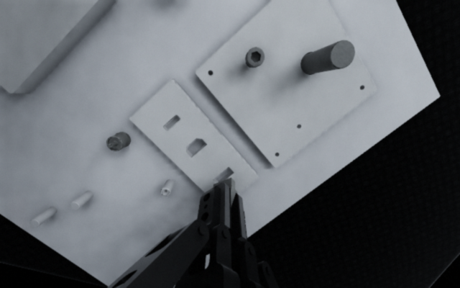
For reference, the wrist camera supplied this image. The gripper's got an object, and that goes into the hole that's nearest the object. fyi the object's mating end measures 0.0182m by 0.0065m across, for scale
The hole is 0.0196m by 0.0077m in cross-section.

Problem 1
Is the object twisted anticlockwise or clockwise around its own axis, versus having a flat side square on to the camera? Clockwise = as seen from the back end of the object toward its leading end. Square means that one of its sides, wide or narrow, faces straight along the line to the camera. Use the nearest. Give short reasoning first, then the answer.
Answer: Across its leading end, its midline runs from [215, 186] to [233, 179]
Square to the camera, that would run from [213, 182] to [234, 183]
So it's rolled about 33° anticlockwise
Final answer: Anticlockwise
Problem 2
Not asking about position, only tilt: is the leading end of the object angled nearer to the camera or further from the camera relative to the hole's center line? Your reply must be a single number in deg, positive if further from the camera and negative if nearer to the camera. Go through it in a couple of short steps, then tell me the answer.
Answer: Leading end at [224, 183]
10 mm back along its center line: [223, 192]
If it were straight, that would be at [224, 189]
The difference has a component of 3.8 px further from the camera
At about 1.09 px/mm, that's 3.8 / 1.09 = 3.5 mm
Its back end leans asin(3.5 / 10) = 20° that way, so its leading end points nearer to the camera
Final answer: -20
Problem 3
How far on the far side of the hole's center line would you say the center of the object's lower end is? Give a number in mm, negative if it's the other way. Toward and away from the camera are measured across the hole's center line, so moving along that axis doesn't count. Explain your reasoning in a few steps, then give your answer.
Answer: Leading end at [224, 183], hole at [223, 176]
Gap along the axis ≈ 10.2 mm
Pushed straight in, it lands at [223, 177]
Its miss has a component of 1.6 px further from the camera
Scale that way ≈ 1.0 px/mm
Offset = 1.6 / 1.0 = 1.6 mm
Final answer: 1.6
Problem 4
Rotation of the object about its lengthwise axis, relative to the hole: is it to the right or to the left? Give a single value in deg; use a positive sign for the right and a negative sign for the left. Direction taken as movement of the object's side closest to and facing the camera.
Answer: 10
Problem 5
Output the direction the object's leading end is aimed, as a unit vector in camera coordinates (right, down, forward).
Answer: [0.02, -0.59, 0.81]
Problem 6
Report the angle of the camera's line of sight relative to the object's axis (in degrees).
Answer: 48 degrees
